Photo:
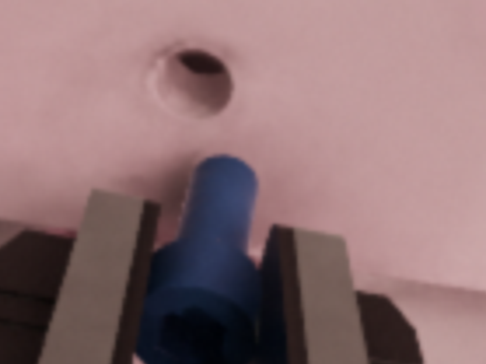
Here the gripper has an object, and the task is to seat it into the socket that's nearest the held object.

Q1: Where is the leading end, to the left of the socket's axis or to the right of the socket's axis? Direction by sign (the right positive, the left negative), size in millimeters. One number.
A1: +6.0
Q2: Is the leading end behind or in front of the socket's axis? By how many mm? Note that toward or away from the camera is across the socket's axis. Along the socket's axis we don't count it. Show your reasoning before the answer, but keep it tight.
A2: Leading end at (224, 182), socket at (193, 86)
Gap along the axis ≈ 3.3 mm
Pushed straight in, it lands at (227, 168)
Its miss has a component of 71.2 px away from the viewer
Scale that way ≈ 7.83 px/mm
Offset = 71.2 / 7.83 = 9.1 mm
So: behind, 9.1 mm
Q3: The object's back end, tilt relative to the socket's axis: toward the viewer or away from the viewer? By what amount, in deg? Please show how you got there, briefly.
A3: Leading end at (224, 182)
20 mm back along its center line: (201, 293)
If it were straight, that would be at (203, 281)
The difference has a component of 11.6 px away from the viewer
At about 8.47 px/mm, that's 11.6 / 8.47 = 1.4 mm
Its back end leans asin(1.4 / 20) = 4° that way, so its leading end points toward the viewer
So: away, 4°
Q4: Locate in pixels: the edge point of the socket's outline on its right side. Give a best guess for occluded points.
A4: (230, 95)
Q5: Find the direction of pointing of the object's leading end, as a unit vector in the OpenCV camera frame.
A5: [0.07, -0.51, 0.86]
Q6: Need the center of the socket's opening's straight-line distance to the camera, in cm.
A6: 12.8 cm
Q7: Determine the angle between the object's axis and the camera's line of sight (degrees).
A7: 34°
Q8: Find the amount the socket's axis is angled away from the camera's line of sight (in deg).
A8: 25°
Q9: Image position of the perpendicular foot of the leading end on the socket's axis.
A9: (189, 98)
